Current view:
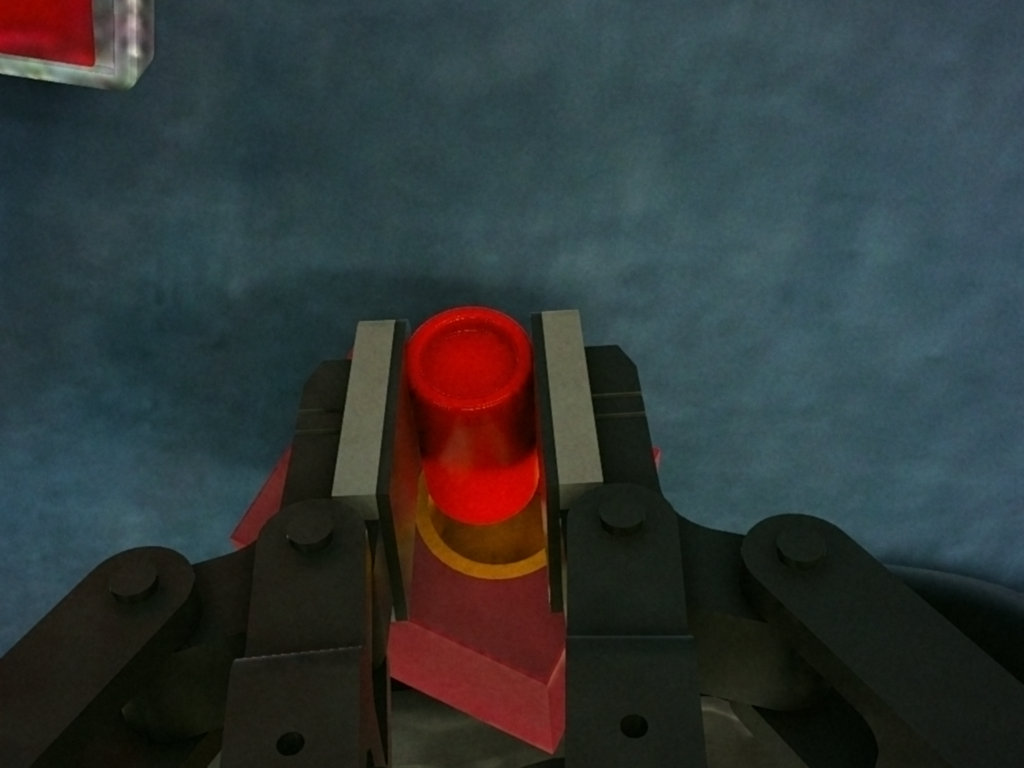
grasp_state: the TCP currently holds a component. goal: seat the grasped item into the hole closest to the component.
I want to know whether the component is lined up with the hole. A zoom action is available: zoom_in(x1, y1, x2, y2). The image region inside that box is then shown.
zoom_in(280, 320, 590, 630)
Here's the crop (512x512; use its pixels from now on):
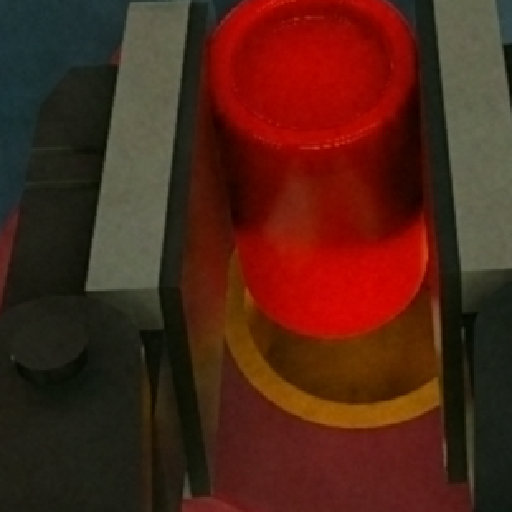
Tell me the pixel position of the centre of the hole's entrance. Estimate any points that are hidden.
(360,295)
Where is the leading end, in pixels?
(334,257)
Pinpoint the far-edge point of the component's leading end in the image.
(323,180)
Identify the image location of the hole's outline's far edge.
(345,194)
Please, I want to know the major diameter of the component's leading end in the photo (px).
187
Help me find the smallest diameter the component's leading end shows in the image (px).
159
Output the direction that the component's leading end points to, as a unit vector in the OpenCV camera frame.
[0.04, 0.58, 0.81]
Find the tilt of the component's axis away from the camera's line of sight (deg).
31
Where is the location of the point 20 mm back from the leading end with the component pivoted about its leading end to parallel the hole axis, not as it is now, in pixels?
(317,151)
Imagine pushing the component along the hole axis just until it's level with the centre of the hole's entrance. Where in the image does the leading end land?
(340,299)
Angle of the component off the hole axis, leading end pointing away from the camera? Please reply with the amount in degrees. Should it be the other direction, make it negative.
-4
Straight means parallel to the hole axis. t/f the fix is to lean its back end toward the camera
true
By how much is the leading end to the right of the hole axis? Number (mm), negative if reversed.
-1.9
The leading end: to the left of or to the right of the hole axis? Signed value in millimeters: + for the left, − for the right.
1.9
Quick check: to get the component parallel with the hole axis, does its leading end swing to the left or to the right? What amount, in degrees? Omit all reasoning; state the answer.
1° right
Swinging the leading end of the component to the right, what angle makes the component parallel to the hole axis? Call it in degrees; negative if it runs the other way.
1
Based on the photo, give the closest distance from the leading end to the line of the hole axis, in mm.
1.9
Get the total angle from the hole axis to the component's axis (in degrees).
4
